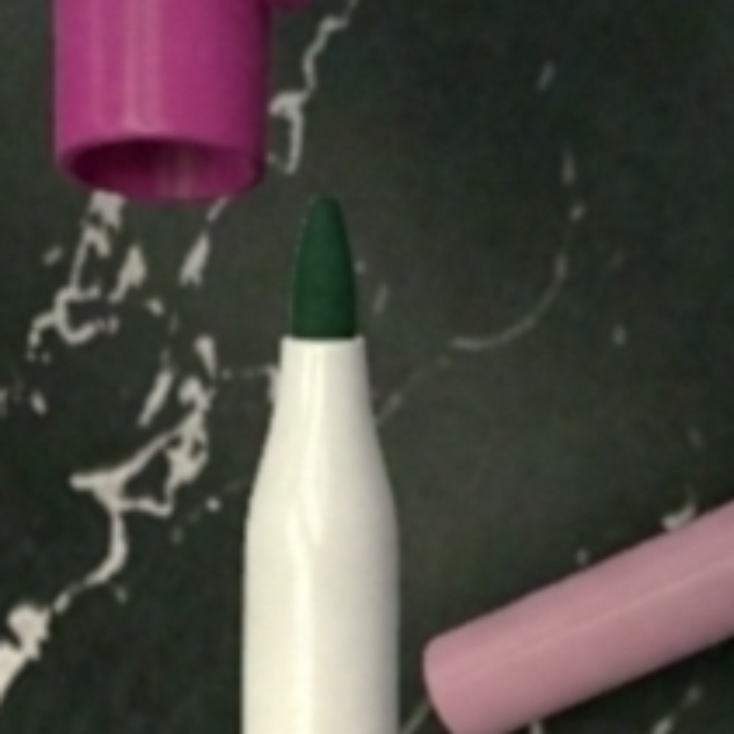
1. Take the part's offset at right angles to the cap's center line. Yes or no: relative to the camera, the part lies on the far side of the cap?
No
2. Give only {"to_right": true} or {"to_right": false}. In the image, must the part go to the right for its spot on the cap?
{"to_right": false}
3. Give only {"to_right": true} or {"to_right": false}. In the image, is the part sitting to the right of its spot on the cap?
{"to_right": true}
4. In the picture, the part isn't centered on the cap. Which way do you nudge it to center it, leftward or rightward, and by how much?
Leftward, 8.2 mm
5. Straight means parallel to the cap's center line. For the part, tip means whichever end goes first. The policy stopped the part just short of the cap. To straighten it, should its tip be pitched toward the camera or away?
Its tip should be pitched away from the camera.
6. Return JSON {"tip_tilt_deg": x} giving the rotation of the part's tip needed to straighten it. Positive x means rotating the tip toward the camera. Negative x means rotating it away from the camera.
{"tip_tilt_deg": -18.9}
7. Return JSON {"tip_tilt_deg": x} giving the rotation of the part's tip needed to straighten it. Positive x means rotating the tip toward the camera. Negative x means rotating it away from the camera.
{"tip_tilt_deg": -18.9}
